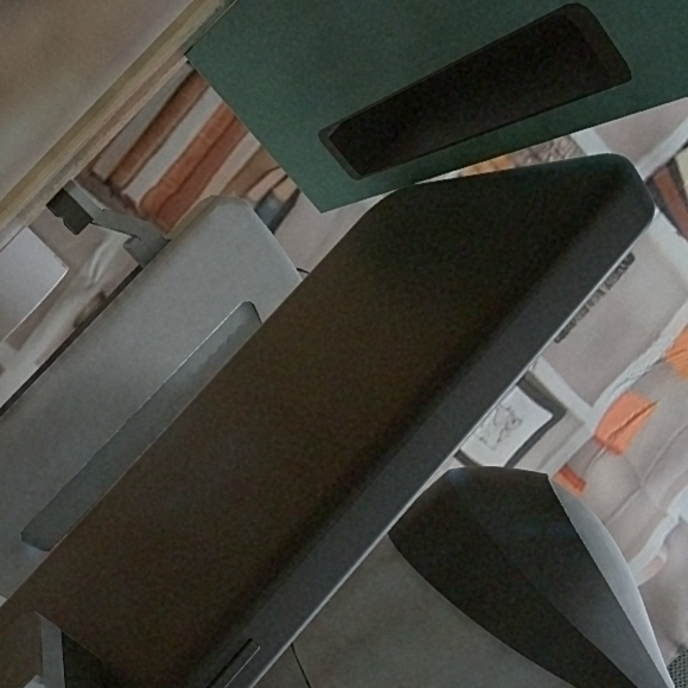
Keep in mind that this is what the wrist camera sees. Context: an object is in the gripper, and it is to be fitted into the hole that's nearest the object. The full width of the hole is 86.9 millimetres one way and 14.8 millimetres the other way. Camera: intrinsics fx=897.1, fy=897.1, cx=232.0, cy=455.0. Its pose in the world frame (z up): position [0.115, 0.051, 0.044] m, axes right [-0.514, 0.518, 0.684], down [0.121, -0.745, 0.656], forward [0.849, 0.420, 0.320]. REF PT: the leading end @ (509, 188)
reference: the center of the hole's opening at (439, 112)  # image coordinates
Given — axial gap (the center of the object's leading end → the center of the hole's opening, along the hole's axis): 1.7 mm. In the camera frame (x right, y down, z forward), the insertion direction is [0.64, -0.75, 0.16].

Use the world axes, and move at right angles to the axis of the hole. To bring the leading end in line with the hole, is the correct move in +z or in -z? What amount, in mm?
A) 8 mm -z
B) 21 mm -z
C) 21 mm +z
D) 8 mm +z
B
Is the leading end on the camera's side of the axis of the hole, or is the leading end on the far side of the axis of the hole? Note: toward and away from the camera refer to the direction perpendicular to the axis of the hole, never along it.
far side
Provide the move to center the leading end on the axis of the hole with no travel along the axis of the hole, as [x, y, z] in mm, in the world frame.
[5.1, 1.5, -20.8]
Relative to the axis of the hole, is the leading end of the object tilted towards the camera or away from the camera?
towards
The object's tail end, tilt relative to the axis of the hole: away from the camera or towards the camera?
away
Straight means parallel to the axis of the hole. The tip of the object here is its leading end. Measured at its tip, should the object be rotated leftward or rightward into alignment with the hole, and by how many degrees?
Leftward, 2°
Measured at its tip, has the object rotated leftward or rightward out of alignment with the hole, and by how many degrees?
Rightward, 2°
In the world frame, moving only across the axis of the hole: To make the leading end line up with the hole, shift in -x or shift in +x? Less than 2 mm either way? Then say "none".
+x
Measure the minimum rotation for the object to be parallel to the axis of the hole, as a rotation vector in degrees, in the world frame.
[-1, 0, -2]
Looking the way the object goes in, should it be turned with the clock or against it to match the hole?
Against it
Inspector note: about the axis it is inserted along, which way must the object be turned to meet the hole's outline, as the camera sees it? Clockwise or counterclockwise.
counterclockwise
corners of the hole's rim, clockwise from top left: (322, 131), (565, 9), (615, 82), (360, 176)
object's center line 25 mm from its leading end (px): (432, 272)
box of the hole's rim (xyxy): [322, 9, 615, 176]
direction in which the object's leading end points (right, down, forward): [0.67, -0.73, 0.13]
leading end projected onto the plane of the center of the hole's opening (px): (513, 182)
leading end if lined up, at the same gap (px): (434, 117)
